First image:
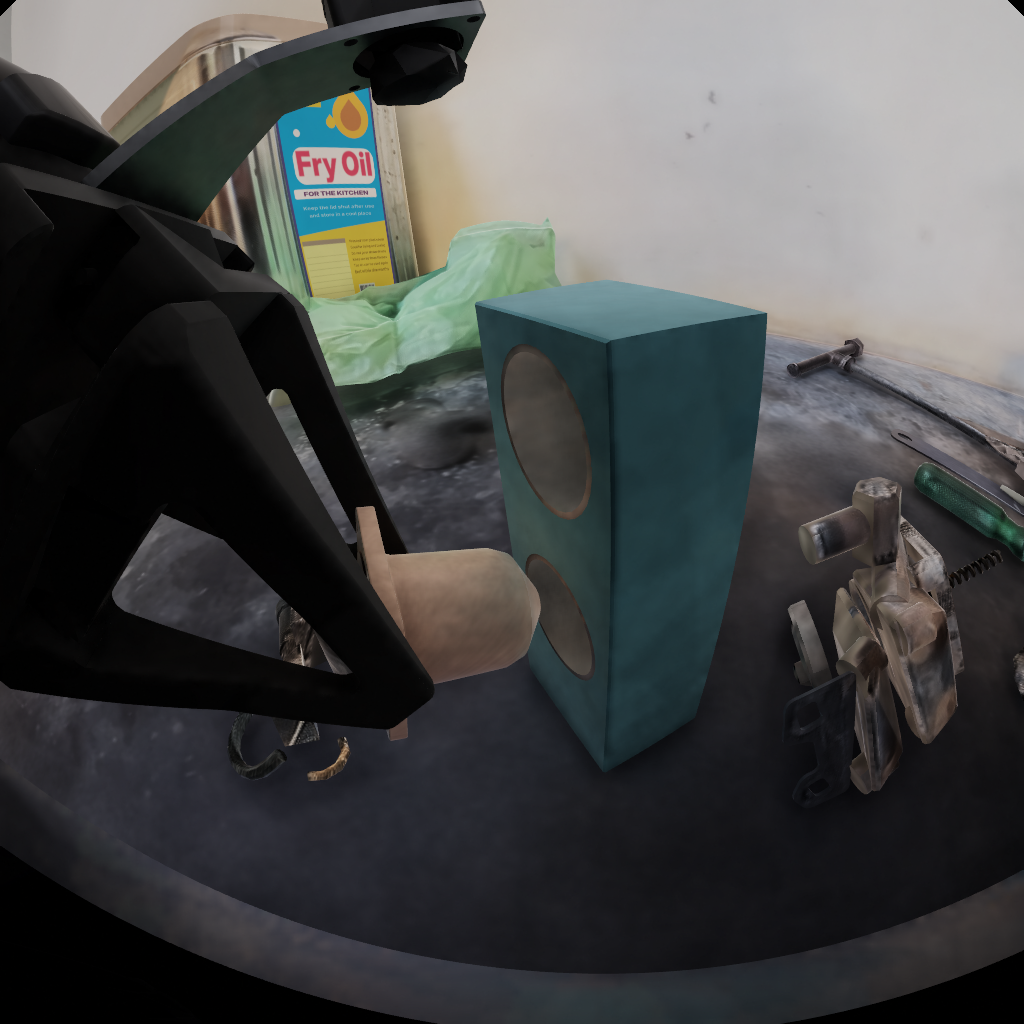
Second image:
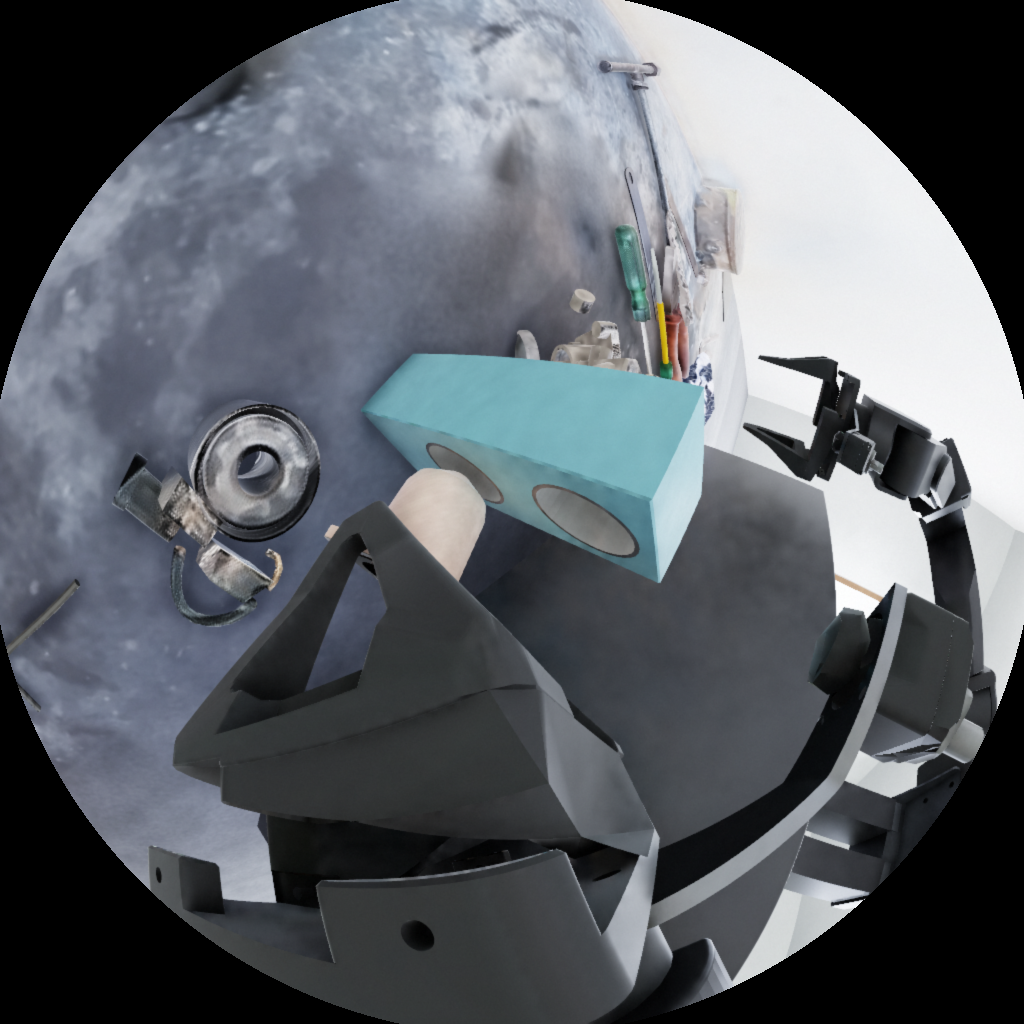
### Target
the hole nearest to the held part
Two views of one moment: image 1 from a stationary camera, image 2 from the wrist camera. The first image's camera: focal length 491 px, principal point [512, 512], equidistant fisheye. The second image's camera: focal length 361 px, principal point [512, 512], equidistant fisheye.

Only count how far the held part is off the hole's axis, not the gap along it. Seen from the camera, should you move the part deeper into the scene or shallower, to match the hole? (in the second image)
Deeper
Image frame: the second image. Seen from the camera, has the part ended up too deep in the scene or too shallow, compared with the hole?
Too shallow
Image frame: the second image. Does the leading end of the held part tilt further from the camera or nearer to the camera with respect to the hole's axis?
further
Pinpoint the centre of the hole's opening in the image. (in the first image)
[557, 618]
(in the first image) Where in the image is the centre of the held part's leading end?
[533, 601]
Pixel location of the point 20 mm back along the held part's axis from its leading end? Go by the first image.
[458, 613]
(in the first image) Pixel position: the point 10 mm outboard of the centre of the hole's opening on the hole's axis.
[523, 633]
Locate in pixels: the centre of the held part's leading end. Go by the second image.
[458, 479]
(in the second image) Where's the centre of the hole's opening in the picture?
[464, 474]
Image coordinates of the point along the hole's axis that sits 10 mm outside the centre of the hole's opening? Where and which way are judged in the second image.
[448, 495]
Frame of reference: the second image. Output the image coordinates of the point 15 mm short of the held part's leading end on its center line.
[438, 513]
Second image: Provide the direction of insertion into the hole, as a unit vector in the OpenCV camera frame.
[0.55, -0.80, 0.25]
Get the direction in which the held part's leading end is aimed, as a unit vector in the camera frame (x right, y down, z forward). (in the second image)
[0.38, -0.81, 0.44]
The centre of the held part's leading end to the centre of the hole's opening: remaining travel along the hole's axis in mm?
4.2 mm
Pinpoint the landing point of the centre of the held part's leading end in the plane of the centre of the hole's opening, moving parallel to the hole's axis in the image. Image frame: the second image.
[465, 469]
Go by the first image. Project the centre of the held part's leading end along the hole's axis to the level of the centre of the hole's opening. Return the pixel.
[547, 595]
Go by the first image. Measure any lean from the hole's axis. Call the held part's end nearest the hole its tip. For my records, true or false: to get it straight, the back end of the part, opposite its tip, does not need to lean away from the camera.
False
